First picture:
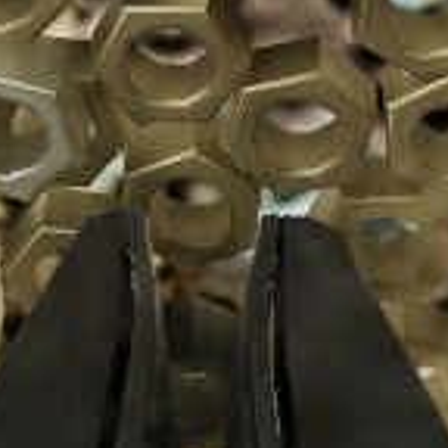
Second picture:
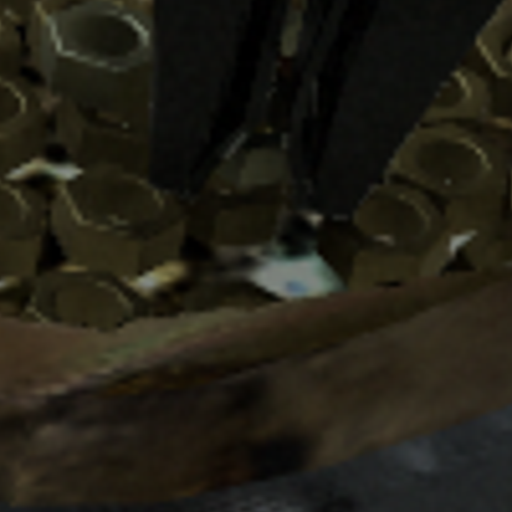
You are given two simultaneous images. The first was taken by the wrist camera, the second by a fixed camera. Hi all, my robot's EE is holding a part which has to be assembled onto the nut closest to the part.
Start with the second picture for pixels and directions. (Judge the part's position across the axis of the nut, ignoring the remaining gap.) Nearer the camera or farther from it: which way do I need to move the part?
Farther from it.
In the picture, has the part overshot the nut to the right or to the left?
It has overshot to the right.
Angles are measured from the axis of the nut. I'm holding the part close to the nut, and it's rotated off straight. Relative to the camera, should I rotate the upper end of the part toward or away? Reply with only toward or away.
away
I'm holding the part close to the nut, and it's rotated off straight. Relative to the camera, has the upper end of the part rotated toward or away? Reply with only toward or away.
toward
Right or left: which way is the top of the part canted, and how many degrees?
Right, 3.4 degrees
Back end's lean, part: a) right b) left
a
